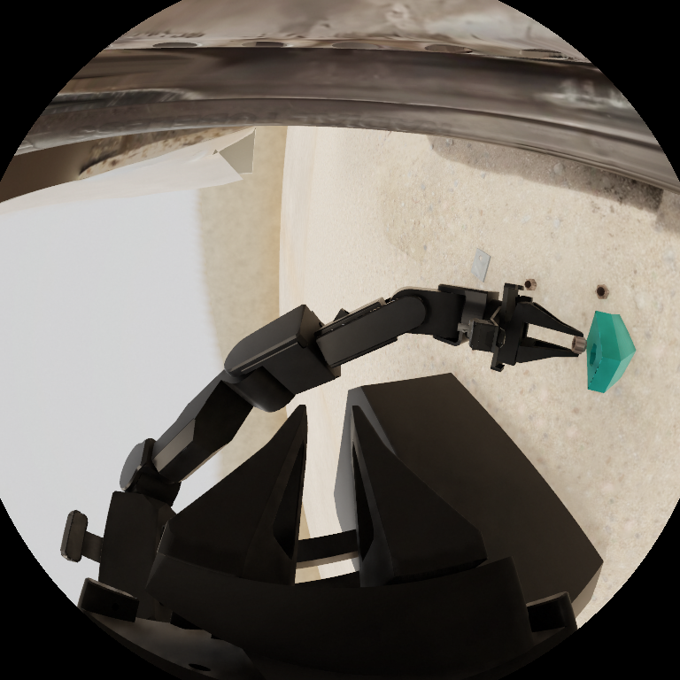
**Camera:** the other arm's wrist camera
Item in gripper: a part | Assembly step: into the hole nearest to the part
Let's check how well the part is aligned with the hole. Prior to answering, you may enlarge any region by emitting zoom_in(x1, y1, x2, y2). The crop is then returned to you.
zoom_in(550, 300, 650, 400)
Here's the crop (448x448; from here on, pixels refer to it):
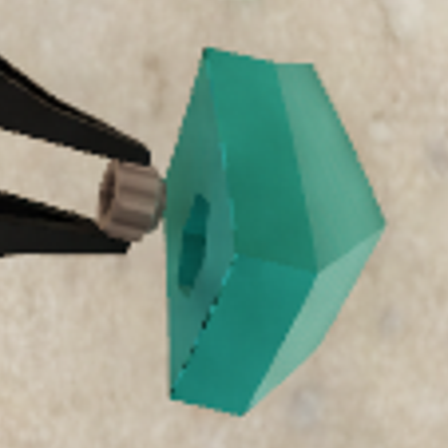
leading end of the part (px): (158, 205)
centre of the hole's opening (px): (193, 244)
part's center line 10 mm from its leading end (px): (125, 197)
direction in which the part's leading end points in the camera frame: [0.80, 0.19, -0.56]
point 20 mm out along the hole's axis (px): (126, 229)
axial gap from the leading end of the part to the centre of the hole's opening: 10.6 mm
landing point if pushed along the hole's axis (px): (192, 213)

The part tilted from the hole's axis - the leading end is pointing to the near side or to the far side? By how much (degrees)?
far side, 5°

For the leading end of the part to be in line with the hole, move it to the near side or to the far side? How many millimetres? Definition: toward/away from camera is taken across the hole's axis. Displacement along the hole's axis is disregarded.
Can't tell exactly from this view: probably between 14.0 mm to the near side and 4.0 mm to the far side. A closer look or another angle would help.

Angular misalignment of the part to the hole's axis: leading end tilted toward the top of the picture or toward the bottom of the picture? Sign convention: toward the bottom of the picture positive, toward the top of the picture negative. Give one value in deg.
1
